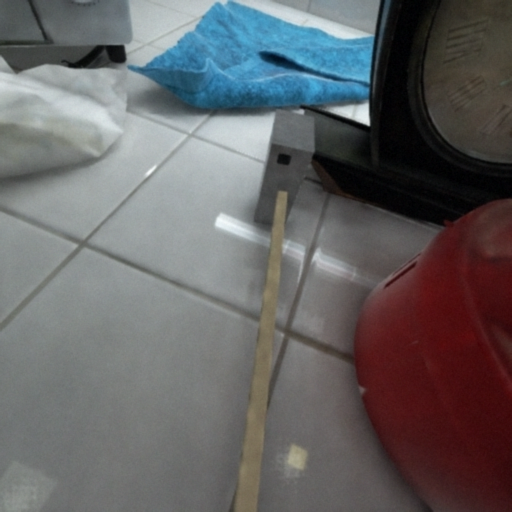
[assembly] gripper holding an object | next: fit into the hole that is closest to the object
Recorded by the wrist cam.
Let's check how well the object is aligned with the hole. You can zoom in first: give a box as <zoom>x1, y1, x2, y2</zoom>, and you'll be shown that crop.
<zoom>220, 130, 370, 280</zoom>
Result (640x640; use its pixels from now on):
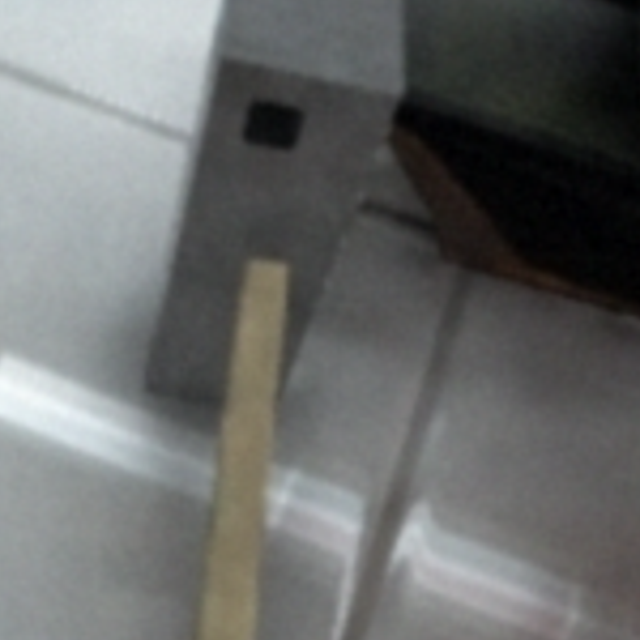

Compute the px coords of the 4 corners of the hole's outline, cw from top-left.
(251, 98), (307, 110), (294, 152), (240, 141)

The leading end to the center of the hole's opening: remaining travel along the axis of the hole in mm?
17.9 mm

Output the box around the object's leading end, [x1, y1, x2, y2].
[241, 258, 289, 293]

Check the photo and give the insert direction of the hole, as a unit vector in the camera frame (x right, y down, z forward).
[0.12, -0.83, 0.55]

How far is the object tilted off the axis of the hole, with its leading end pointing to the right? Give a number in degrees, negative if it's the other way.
1

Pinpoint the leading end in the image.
(265, 276)

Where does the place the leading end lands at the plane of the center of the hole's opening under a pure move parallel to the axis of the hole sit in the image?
(275, 162)

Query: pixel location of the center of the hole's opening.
(273, 126)

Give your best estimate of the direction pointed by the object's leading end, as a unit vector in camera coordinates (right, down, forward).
[0.14, -0.81, 0.57]

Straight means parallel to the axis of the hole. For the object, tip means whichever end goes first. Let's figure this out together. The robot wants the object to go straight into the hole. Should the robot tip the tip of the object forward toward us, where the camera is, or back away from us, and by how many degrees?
Forward toward us, 2 degrees.

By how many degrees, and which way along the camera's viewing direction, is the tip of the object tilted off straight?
2° away from the camera

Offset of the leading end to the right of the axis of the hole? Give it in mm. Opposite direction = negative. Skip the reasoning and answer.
0.6

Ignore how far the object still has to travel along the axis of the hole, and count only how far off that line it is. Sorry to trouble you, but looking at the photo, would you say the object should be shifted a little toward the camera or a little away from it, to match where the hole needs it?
toward

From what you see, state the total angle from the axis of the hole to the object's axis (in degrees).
2
